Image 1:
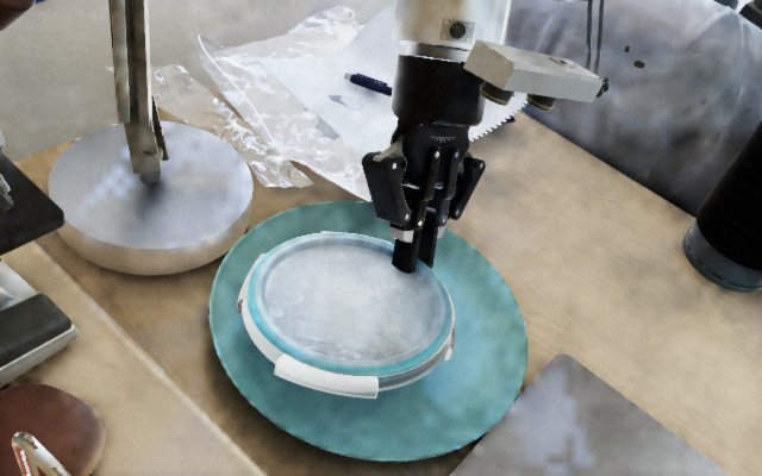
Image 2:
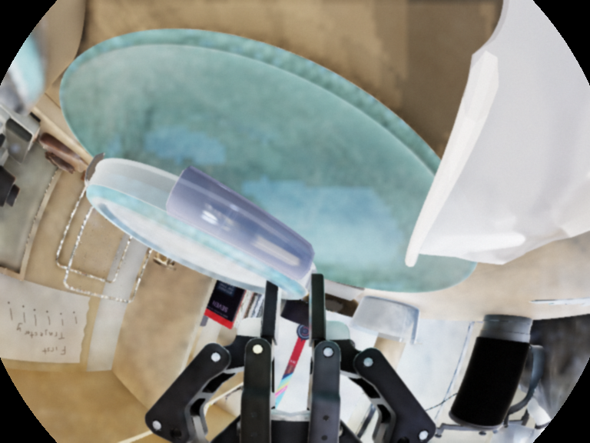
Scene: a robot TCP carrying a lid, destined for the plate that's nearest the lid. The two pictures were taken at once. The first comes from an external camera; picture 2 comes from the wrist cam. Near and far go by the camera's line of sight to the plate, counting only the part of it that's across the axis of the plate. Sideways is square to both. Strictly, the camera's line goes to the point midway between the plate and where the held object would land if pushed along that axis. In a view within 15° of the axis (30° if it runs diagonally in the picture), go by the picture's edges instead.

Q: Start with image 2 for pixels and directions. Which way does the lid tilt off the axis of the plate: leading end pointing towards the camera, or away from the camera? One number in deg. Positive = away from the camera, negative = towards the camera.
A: +8

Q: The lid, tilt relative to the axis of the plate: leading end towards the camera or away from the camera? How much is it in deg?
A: 8 deg away
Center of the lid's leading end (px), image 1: (347,313)
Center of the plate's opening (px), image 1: (375,311)
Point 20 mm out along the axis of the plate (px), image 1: (380,295)
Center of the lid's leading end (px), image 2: (199,231)
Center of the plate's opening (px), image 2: (244,231)
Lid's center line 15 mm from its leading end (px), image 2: (190,250)
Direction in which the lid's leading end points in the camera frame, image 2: [0.28, -0.86, 0.42]
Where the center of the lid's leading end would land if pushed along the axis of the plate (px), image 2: (206,216)
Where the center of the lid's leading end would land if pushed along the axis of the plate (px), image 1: (344,323)

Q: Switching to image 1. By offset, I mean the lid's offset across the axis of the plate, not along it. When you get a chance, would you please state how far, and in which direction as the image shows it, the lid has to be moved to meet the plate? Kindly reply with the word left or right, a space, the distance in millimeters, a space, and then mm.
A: right 21 mm

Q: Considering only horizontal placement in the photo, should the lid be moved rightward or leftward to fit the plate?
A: It should be moved rightward.
